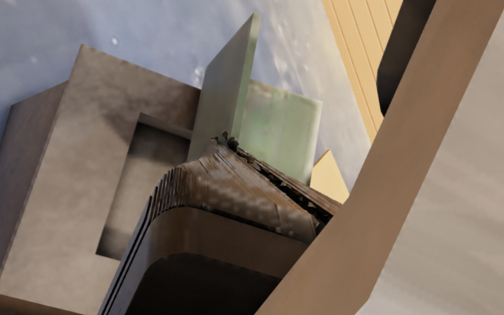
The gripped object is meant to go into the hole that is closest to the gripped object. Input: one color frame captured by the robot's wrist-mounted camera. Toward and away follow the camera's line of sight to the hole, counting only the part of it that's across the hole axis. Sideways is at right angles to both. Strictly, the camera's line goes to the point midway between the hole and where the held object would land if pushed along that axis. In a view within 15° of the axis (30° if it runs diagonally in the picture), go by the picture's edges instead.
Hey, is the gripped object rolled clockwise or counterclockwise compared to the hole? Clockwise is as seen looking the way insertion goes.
counterclockwise
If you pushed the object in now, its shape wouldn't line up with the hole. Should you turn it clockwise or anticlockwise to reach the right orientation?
Turn it clockwise.
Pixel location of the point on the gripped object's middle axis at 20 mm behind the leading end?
(278, 136)
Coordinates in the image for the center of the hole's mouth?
(185, 201)
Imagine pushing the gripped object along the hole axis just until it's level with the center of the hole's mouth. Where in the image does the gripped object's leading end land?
(252, 149)
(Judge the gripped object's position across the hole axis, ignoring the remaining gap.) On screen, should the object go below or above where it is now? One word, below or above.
below
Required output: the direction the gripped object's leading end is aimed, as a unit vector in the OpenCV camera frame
[-0.34, 0.13, 0.93]
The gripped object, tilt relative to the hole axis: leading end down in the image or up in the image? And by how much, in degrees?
1° up
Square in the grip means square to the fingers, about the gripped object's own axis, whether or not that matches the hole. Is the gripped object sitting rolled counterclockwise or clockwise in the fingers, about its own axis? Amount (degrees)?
5° counterclockwise
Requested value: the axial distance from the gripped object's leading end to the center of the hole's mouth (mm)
1.4
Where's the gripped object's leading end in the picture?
(253, 148)
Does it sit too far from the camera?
Yes.
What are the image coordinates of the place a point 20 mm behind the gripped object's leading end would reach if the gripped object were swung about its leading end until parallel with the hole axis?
(278, 135)
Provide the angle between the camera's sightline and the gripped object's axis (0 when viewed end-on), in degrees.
24
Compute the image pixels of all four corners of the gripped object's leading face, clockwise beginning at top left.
(205, 67), (319, 103), (300, 227), (178, 199)
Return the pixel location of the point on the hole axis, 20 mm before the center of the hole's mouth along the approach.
(203, 194)
